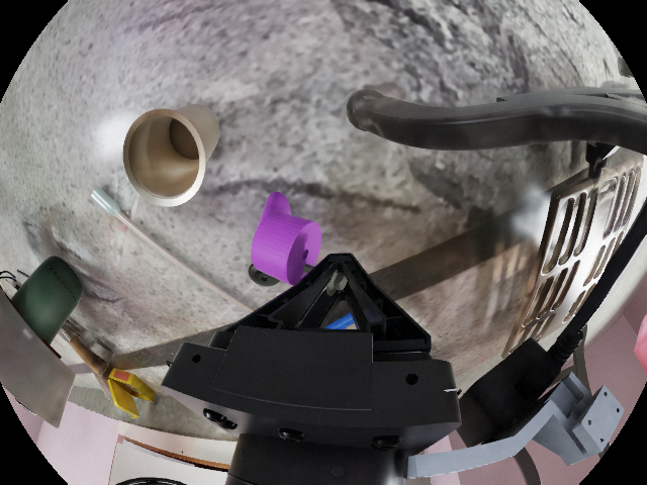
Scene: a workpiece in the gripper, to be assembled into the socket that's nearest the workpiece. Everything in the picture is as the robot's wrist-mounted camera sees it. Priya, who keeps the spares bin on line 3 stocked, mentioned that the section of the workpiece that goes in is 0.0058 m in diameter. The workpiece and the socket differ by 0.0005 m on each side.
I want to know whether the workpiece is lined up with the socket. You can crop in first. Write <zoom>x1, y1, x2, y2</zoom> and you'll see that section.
<zoom>280, 200, 390, 310</zoom>
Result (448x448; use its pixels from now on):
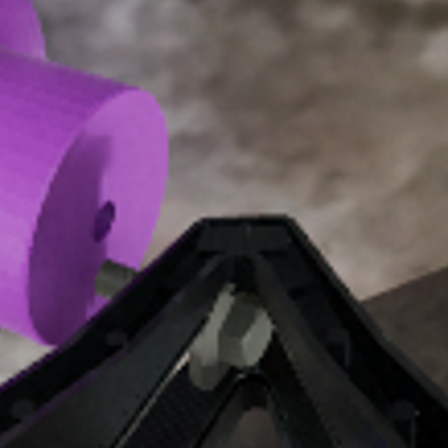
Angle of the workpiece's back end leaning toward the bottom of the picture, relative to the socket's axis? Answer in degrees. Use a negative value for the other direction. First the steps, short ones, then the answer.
Leading end at (100, 275)
20 mm back along its center line: (217, 320)
If it were straight, that would be at (220, 322)
The difference has a component of 0.7 px toward the top of the picture
At about 7.04 px/mm, that's 0.7 / 7.04 = 0.1 mm
Its back end leans asin(0.1 / 20) = 0° that way
So: 0
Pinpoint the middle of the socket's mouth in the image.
(104, 221)
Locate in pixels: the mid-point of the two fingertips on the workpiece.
(259, 288)
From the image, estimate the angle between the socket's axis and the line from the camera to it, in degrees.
65
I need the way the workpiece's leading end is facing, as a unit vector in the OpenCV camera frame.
[-0.85, -0.27, 0.45]
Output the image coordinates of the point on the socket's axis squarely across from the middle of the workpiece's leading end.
(120, 227)
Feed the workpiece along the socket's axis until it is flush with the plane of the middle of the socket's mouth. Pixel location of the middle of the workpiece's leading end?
(84, 269)
